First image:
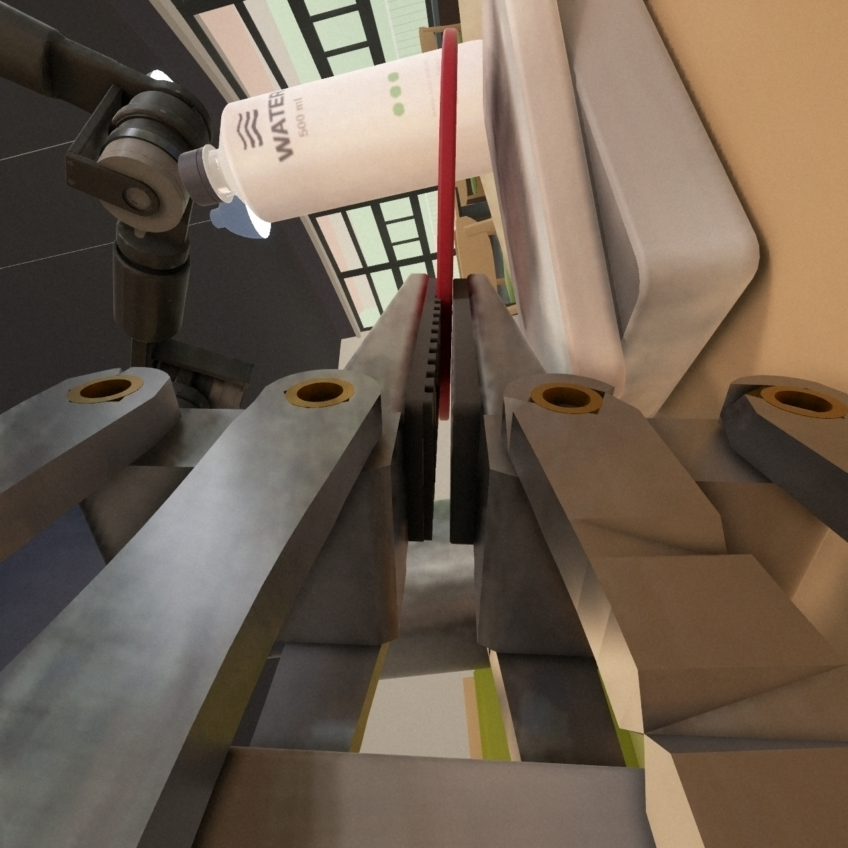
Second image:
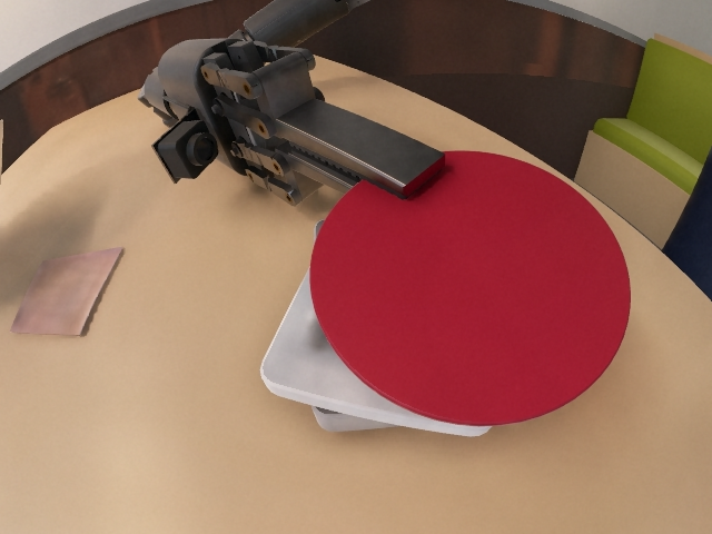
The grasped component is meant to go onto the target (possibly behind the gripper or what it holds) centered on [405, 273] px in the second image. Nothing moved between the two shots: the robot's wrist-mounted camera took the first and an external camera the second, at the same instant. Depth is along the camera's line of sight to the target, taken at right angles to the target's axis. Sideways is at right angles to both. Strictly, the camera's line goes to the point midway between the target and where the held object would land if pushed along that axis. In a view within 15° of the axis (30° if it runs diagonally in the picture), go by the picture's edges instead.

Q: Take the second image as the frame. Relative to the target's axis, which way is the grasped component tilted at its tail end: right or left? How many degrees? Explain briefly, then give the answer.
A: Leading end at [476, 254]
10 mm back along its center line: [481, 229]
If it were straight, that would be at [484, 224]
The difference has a component of 2.7 px left
At about 3.84 px/mm, that's 2.7 / 3.84 = 0.7 mm
Its tail end leans asin(0.7 / 10) = 4° that way, so its leading end points right
So: left, 4 degrees
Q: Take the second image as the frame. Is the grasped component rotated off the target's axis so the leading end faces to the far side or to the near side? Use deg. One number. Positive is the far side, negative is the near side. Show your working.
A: Leading end at [476, 254]
10 mm back along its center line: [481, 229]
If it were straight, that would be at [484, 224]
The difference has a component of 4.2 px to the near side
At about 2.29 px/mm, that's 4.2 / 2.29 = 1.8 mm
Its tail end leans asin(1.8 / 10) = 10° that way, so its leading end points to the far side
So: 10
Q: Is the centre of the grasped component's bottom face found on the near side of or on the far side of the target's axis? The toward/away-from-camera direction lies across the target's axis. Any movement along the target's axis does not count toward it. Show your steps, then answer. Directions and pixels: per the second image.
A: The second image: leading end at [476, 254], target at [405, 273]
The first image: leading end at [452, 249], target at [515, 214]
Let g be the gap along the axis, d the offset away from the second image's camera, and s the offset to the right in the second image
s ≈ 20.0 mm
In the second image it looks 7.0 mm out along the axis: 0.71 g + 0.7 d - 0.09 s = 7.0
In the first image it looks 17.5 mm out along the axis: 0.99 g - 0.05 d + 0.12 s = 17.5
Solving: g = 15.1 mm, d = -2.8 mm
So: near side
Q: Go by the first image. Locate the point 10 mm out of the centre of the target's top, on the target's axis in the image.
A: [471, 224]
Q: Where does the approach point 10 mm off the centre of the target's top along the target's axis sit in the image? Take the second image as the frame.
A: [407, 249]
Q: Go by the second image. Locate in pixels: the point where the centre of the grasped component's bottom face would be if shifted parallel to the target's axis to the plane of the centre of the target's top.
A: [466, 290]
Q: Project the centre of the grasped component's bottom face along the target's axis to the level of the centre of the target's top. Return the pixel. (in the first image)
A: [508, 237]
